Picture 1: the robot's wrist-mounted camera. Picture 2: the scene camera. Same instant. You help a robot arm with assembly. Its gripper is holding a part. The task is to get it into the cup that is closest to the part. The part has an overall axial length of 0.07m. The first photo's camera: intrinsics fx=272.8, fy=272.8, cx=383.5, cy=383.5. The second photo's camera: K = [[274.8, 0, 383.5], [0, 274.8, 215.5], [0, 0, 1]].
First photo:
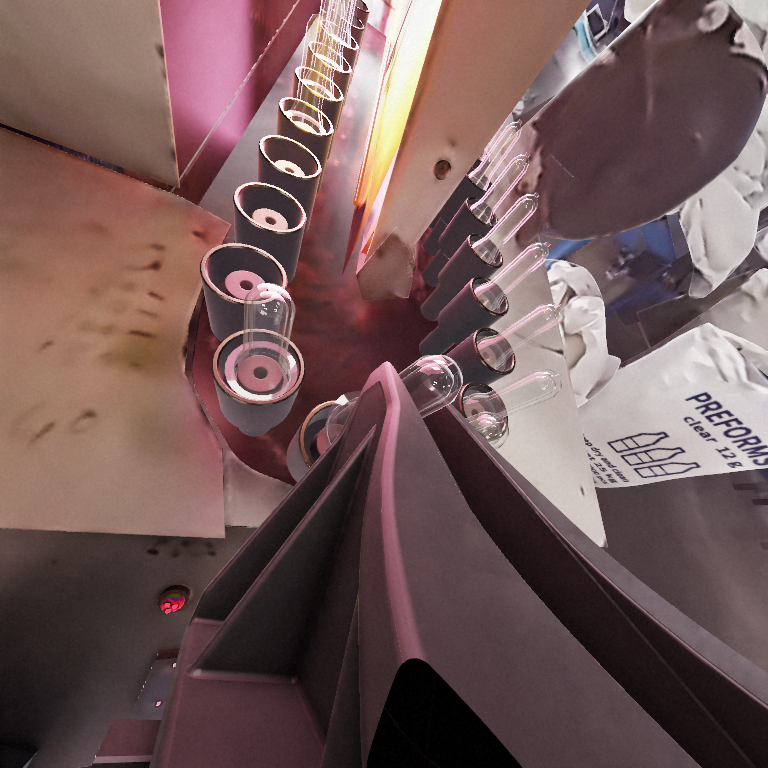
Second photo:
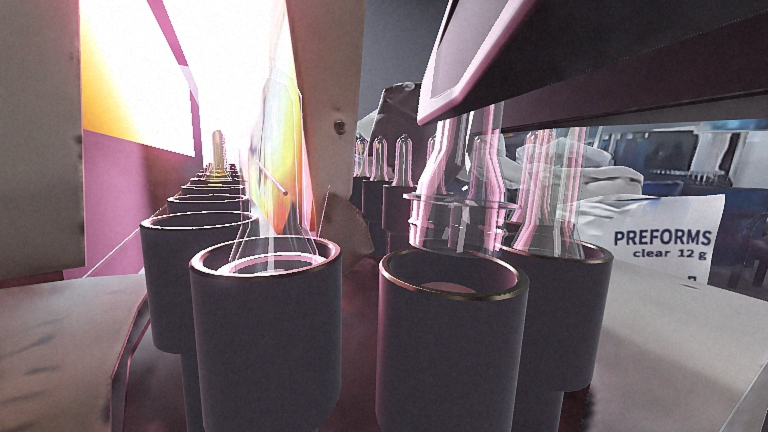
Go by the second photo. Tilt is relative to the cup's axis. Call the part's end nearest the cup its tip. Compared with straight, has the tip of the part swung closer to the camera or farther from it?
closer

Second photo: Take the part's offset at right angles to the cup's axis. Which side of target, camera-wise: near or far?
Far.

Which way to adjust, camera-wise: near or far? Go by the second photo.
Near.

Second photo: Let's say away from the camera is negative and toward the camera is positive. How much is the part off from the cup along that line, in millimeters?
-3.0 mm

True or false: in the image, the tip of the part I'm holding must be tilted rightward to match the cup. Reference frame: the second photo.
True

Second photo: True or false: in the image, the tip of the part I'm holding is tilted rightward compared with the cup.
False
